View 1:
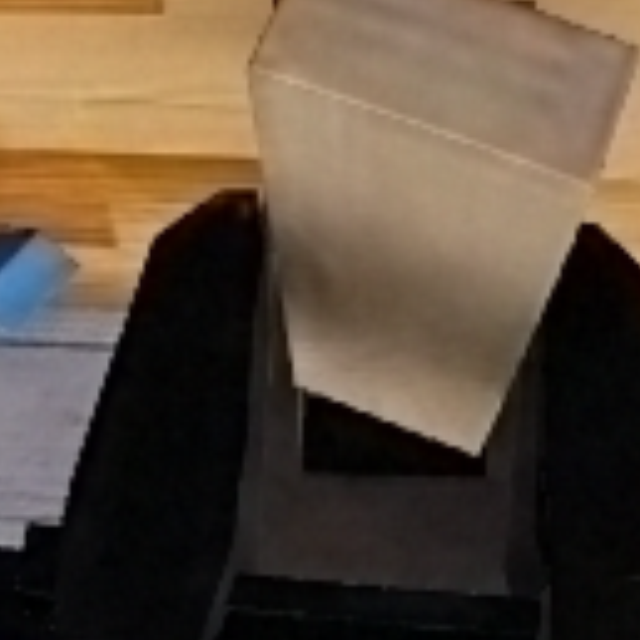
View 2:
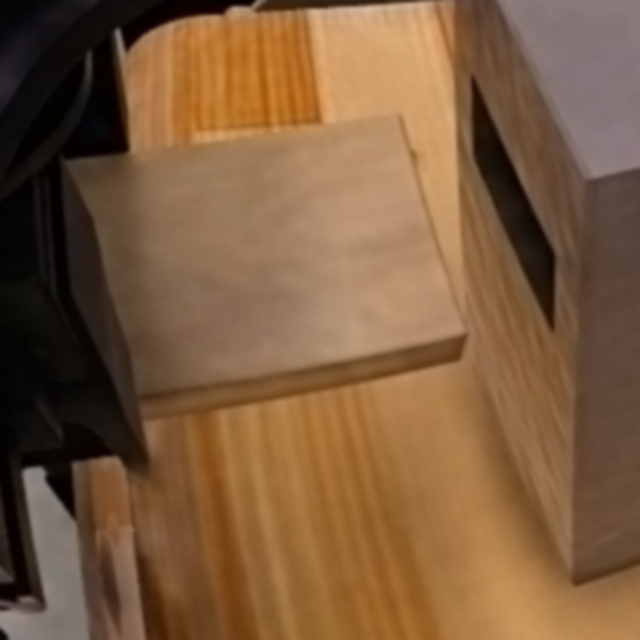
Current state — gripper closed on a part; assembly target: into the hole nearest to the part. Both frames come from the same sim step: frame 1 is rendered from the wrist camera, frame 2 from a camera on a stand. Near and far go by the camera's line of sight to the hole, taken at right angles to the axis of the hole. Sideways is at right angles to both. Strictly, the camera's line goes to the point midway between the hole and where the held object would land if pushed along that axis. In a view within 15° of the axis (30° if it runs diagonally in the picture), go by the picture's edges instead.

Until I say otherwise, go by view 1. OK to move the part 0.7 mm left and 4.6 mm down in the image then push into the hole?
No. Twist the part 21° counterclockwise, as seen from its back end. Then make that move, and guide it straight in.

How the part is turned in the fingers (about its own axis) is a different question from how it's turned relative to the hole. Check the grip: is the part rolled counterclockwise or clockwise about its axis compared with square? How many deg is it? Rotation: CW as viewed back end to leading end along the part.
Clockwise, 17°

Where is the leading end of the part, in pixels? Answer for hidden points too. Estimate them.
(403, 377)

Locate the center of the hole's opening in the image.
(397, 423)

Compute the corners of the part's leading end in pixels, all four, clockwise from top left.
(330, 299), (511, 369), (477, 457), (293, 385)

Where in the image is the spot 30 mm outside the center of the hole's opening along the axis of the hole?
(403, 370)

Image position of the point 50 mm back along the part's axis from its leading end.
(417, 255)

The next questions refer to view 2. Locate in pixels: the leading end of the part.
(431, 237)

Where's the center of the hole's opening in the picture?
(509, 201)

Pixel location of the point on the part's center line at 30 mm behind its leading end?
(194, 278)

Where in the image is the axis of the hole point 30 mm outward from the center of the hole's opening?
(269, 246)

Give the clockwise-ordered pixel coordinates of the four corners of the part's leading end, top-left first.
(402, 109), (472, 334), (463, 360), (398, 153)

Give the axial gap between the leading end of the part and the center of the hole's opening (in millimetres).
10.1 mm

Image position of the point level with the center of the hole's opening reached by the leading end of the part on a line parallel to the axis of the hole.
(508, 221)

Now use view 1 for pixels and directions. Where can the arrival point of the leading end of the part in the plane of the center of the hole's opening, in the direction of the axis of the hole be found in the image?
(400, 394)
